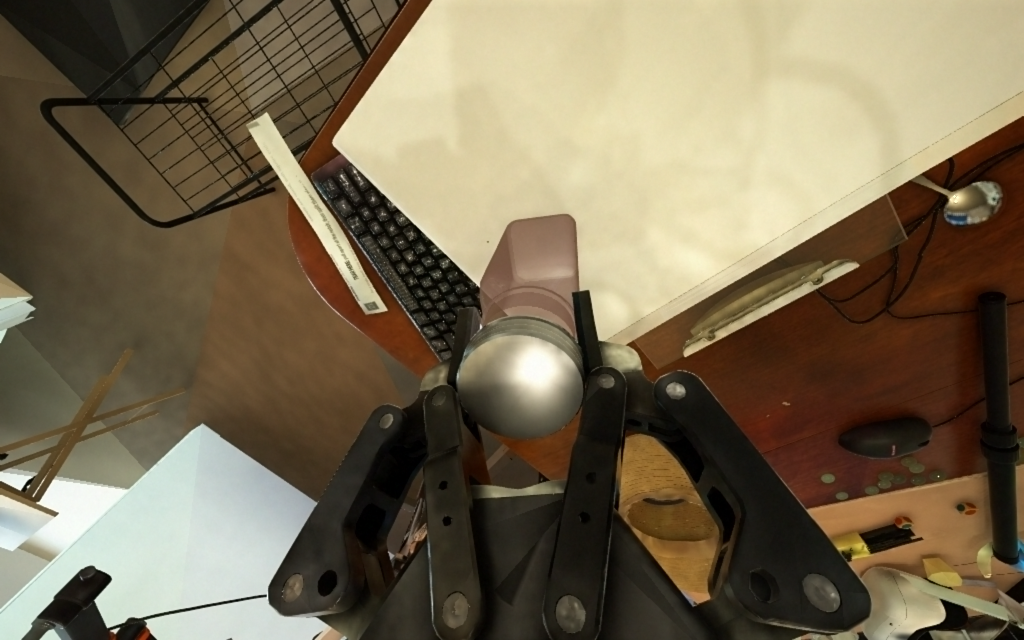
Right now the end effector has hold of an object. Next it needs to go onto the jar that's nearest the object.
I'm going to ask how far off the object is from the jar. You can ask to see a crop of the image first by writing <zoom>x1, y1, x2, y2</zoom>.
<zoom>450, 260, 660, 470</zoom>
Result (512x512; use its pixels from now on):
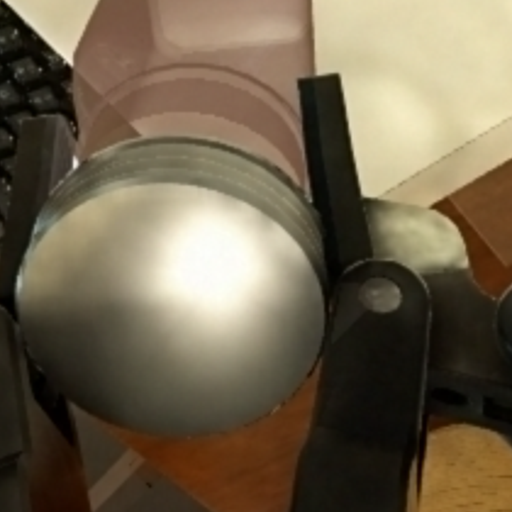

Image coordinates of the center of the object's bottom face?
(179, 270)

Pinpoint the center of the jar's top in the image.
(184, 217)

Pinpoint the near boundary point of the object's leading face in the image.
(193, 133)

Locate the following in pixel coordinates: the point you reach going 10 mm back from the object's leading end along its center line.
(174, 312)

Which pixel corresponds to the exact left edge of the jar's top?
(64, 204)

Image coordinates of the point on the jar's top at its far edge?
(175, 307)

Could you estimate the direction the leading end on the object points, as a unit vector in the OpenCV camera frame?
[0.10, -0.43, 0.90]

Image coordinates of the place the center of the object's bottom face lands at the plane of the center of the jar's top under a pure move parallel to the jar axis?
(183, 226)

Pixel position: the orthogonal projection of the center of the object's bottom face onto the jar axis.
(179, 261)

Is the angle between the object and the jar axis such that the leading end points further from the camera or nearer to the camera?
further

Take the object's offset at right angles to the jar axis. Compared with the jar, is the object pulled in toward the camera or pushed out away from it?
Pushed out

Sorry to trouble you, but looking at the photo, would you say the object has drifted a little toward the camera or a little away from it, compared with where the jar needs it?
away

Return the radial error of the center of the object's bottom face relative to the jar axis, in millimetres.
1.7 mm
